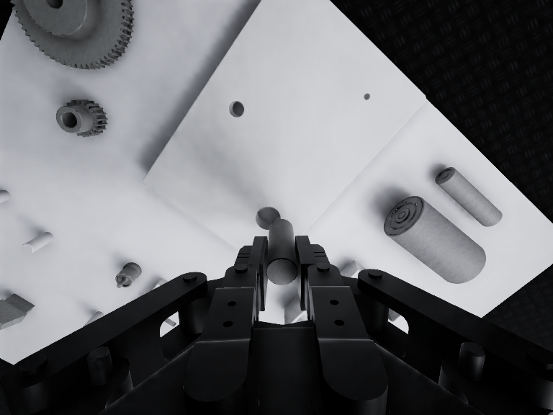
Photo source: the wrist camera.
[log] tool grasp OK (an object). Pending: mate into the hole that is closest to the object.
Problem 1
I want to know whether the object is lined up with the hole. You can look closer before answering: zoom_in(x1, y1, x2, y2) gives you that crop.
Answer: zoom_in(230, 180, 340, 290)
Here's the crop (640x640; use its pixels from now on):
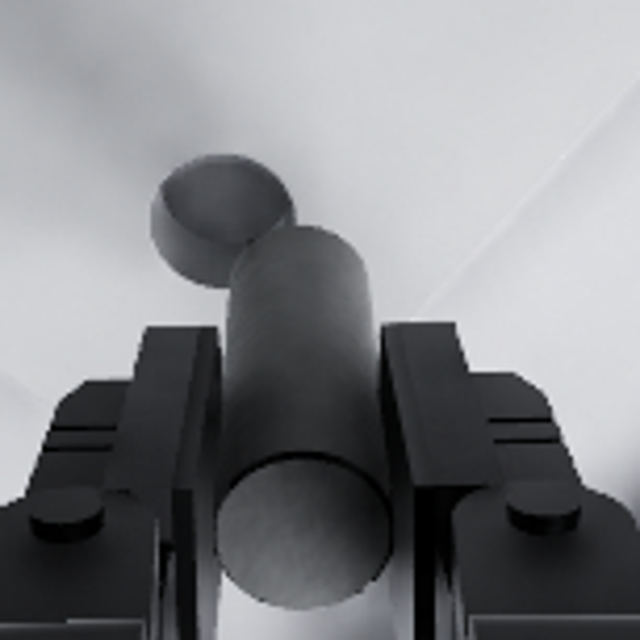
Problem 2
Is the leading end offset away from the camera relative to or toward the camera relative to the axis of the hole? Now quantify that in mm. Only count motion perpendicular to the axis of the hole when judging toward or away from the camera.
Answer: away, 3 mm
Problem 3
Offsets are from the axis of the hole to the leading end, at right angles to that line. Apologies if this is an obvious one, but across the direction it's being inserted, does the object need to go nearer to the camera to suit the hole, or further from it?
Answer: nearer
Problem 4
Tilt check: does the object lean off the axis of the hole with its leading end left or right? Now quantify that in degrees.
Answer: 0°
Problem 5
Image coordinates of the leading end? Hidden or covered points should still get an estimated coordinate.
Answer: (299, 287)
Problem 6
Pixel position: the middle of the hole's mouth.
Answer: (222, 222)
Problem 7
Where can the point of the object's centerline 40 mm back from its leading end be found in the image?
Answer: (302, 478)
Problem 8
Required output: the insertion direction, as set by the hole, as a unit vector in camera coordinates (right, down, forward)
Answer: [0.02, -0.35, 0.94]
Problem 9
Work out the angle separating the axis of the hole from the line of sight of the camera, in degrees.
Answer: 23°
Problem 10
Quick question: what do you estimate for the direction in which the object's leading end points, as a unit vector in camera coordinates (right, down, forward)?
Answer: [0.01, -0.35, 0.94]
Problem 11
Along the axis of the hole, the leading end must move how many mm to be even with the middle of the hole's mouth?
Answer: 10 mm
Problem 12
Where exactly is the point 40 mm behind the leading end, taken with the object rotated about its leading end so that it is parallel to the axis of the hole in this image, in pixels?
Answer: (298, 476)
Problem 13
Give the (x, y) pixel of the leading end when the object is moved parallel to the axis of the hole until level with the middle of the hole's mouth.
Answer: (299, 251)
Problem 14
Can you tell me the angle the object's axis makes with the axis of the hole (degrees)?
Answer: 0°
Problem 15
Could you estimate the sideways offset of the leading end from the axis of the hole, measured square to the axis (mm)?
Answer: 10 mm
